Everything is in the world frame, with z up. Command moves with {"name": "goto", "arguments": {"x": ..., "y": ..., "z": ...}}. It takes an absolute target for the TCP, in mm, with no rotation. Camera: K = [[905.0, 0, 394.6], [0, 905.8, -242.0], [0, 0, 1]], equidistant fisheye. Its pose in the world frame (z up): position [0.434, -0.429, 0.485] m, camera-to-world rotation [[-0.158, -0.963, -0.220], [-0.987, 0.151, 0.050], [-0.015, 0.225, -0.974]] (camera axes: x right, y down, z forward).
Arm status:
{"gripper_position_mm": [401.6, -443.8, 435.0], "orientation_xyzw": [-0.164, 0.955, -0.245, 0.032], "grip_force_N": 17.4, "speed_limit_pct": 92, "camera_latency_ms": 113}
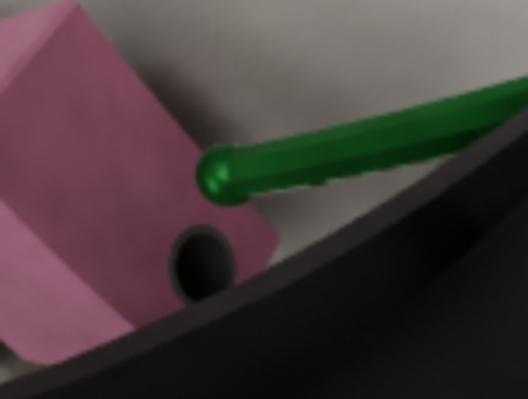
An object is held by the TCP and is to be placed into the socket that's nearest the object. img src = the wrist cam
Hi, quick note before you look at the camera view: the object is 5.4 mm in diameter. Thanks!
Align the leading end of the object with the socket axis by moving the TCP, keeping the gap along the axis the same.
{"name": "goto", "arguments": {"x": 394.6, "y": -444.7, "z": 438.8}}
